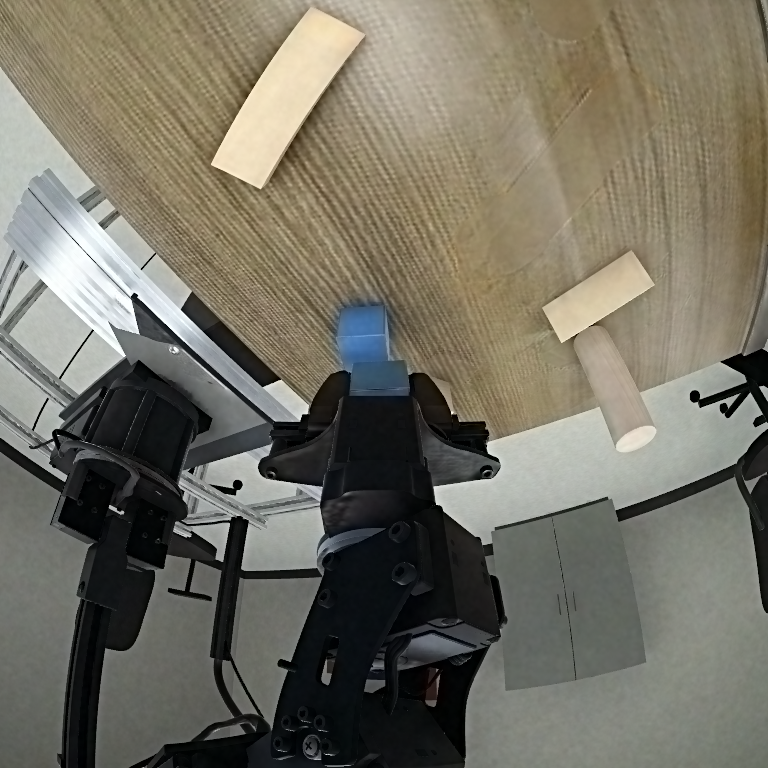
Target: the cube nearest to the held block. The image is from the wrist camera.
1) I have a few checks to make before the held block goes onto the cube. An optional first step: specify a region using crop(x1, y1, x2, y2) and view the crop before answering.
crop(290, 280, 460, 450)
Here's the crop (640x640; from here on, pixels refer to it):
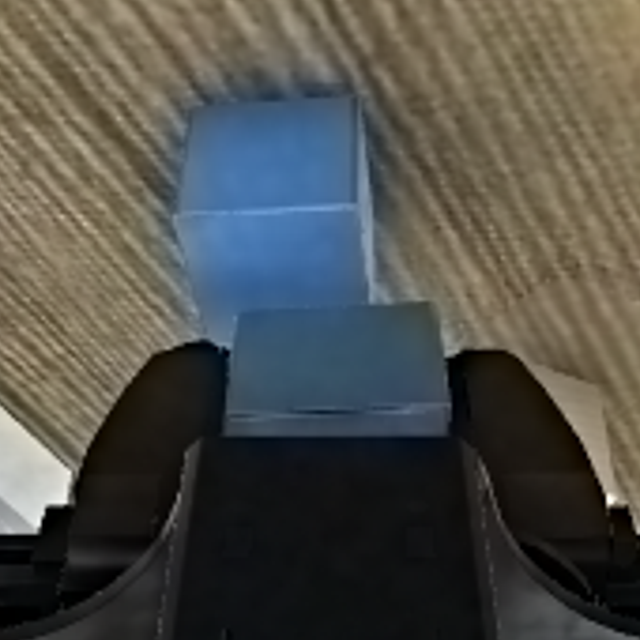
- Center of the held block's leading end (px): (340, 389)
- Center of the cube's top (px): (277, 280)
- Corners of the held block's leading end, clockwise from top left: (234, 307), (437, 299), (439, 465), (249, 473)
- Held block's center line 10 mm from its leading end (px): (340, 424)
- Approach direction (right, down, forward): [0.00, -0.75, 0.66]
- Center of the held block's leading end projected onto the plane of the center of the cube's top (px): (342, 283)
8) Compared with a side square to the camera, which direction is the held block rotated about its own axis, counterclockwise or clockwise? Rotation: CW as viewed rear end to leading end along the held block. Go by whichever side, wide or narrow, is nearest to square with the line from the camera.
Counterclockwise
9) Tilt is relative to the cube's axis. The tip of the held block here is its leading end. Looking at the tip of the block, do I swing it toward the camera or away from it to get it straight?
Toward
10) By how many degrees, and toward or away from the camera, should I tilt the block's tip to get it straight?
18 degrees, toward the camera.
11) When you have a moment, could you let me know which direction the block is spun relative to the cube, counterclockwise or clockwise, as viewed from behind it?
Clockwise
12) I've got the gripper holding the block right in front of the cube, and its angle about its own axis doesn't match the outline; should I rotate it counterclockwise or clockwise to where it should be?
Rotate it 3° counterclockwise.
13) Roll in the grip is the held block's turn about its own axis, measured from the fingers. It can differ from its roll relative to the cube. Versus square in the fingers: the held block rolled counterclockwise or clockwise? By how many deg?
3° counterclockwise
